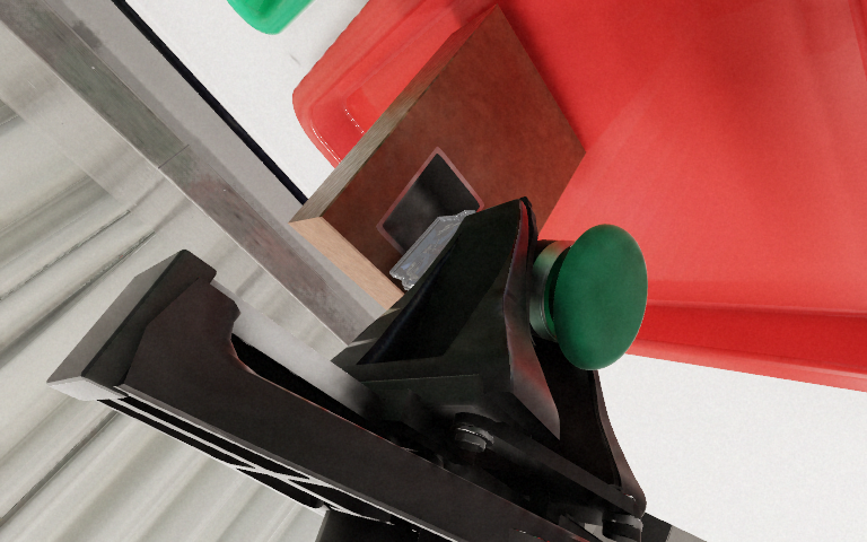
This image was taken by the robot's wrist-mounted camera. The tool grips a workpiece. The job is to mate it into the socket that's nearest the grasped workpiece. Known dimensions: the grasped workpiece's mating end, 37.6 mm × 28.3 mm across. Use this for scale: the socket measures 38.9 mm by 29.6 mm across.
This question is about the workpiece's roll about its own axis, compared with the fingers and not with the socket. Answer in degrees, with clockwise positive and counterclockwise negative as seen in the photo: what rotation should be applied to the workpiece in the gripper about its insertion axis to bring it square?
-7°

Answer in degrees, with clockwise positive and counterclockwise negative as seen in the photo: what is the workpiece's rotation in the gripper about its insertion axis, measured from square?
+7°

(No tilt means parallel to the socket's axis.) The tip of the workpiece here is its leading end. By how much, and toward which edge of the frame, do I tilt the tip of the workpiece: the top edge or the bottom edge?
4° toward the bottom edge

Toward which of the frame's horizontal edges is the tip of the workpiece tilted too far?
Toward the top edge

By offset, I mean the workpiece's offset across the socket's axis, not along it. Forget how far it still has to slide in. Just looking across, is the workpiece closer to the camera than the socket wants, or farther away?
closer

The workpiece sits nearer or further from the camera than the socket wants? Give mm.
Nearer, 3 mm.

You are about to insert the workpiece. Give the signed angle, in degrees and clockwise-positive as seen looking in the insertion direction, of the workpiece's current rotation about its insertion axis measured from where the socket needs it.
+5°

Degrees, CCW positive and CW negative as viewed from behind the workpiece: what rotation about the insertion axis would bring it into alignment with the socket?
5°

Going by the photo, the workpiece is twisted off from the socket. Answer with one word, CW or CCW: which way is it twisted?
CW

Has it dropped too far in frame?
Yes

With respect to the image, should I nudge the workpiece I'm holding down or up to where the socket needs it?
up
